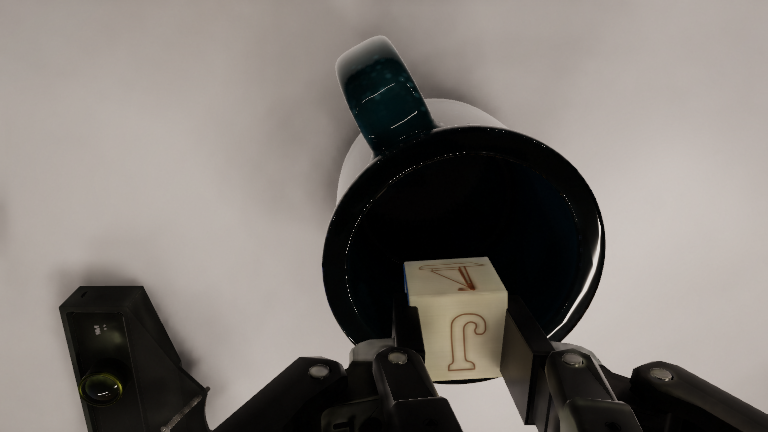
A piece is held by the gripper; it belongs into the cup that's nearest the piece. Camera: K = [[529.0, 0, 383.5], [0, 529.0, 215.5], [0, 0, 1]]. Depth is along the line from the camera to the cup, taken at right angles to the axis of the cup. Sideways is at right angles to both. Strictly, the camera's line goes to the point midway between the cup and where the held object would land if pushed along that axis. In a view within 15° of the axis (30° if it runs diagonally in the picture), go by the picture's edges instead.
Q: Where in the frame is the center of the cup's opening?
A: (465, 269)
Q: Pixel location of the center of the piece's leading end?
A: (446, 296)
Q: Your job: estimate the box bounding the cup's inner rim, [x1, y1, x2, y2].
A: [348, 155, 582, 366]
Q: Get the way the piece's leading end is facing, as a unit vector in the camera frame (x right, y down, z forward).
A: [-0.01, -0.28, 0.96]
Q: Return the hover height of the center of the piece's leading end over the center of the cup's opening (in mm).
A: 5.2
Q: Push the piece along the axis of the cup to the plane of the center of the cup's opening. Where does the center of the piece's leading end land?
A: (444, 289)
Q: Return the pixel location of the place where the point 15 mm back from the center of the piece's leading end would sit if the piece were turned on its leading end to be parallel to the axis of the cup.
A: (454, 319)
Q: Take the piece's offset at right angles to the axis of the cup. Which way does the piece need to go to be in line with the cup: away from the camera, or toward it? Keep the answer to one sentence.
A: It needs to go toward the camera.
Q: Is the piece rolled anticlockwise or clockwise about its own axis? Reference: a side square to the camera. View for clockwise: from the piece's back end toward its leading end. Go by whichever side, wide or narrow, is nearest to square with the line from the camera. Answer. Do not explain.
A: Clockwise
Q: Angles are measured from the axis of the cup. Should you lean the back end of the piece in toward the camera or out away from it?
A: away
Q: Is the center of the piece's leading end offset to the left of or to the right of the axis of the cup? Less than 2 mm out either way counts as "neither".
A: Left
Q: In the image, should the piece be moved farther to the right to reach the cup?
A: Yes
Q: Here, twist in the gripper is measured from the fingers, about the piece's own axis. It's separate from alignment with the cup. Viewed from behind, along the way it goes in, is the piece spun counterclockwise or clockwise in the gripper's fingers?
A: counterclockwise
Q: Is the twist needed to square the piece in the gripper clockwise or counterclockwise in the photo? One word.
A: clockwise
